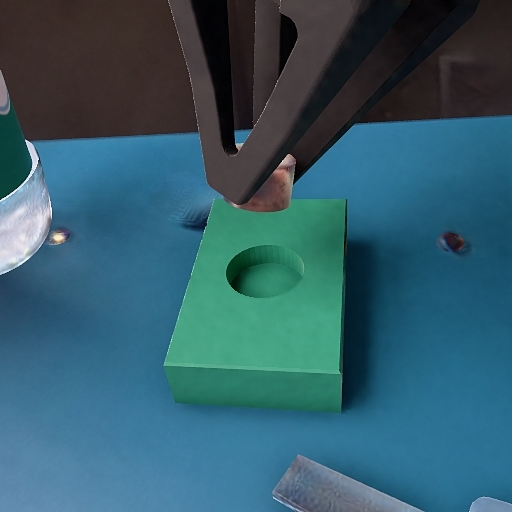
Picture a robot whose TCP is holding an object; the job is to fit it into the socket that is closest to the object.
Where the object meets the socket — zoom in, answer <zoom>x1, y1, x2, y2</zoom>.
<zoom>130, 160, 340, 370</zoom>
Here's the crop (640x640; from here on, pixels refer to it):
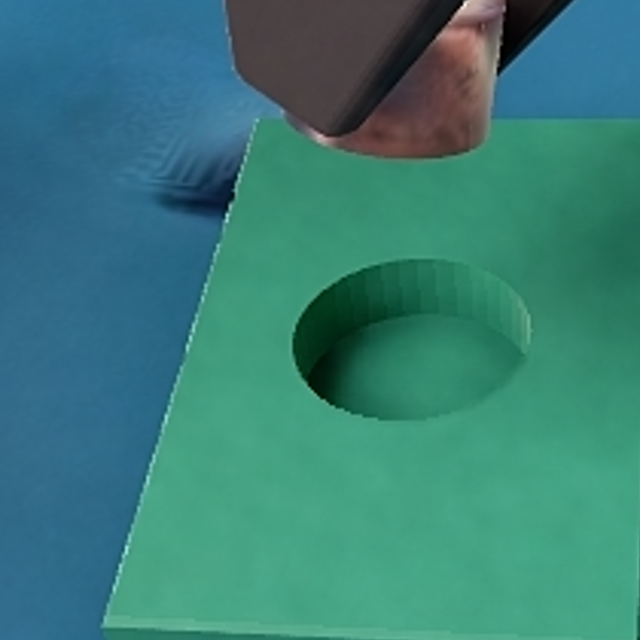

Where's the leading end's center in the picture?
(385, 120)

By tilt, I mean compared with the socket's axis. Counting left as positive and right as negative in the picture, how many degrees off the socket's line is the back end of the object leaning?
-13°

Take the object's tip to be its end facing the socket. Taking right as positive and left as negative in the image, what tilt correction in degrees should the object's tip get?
13°

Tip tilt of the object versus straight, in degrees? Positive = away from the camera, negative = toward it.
-16°

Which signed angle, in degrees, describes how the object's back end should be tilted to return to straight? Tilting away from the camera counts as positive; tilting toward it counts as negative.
-16°

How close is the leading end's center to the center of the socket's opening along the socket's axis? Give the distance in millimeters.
30.4 mm

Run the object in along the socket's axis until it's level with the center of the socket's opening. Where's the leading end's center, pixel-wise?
(410, 332)

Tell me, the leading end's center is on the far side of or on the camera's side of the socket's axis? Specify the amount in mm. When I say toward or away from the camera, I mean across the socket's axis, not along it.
far side, 0.4 mm

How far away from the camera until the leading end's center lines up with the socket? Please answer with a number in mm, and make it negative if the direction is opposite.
-0.4

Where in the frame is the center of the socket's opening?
(411, 334)
